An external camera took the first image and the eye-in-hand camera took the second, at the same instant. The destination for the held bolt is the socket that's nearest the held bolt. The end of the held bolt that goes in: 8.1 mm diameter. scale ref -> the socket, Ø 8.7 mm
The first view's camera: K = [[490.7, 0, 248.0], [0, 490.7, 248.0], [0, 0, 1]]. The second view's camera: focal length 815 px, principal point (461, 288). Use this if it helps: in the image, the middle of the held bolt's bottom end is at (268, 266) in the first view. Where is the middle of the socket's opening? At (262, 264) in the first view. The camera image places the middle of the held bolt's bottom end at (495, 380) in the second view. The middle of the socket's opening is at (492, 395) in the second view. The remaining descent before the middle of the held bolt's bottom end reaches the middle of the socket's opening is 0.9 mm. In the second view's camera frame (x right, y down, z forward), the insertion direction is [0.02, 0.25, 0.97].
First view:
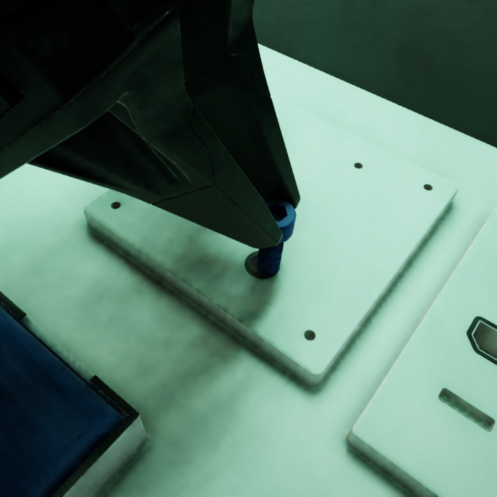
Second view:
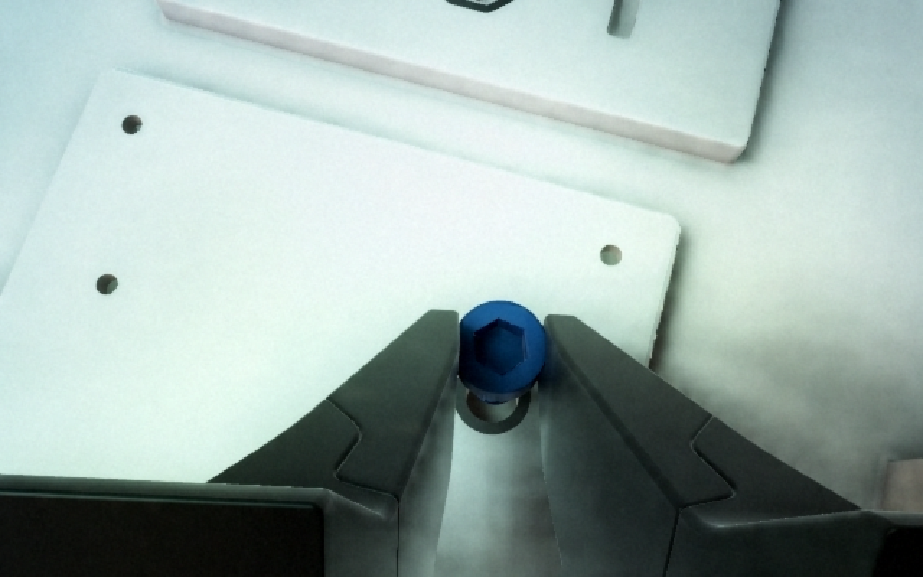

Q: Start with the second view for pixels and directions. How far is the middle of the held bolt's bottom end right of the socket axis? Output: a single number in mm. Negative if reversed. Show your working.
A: Bottom at (495, 380), socket at (492, 395)
Gap along the axis ≈ 0.9 mm
Pushed straight in, it lands at (495, 381)
Its miss has a component of 3.4 px right
Scale that way ≈ 6.02 px/mm
Offset = 3.4 / 6.02 = 0.6 mm
=> 0.6

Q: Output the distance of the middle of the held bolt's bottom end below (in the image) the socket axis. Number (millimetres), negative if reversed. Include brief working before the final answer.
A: Bottom at (495, 380), socket at (492, 395)
Gap along the axis ≈ 0.9 mm
Pushed straight in, it lands at (495, 381)
Its miss has a component of 14.4 px up in the image
Scale that way ≈ 6.01 px/mm
Offset = 14.4 / 6.01 = 2.4 mm
=> -2.4
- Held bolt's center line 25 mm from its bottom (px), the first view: (275, 219)
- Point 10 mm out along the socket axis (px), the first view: (264, 246)
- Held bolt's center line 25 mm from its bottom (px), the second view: (499, 350)
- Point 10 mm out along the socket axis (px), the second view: (492, 387)
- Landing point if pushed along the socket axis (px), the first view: (268, 267)

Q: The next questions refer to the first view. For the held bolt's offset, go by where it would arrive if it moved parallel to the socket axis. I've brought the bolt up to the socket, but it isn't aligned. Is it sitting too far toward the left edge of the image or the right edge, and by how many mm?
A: The right edge, 2.2 mm

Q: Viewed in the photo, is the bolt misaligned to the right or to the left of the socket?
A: Right
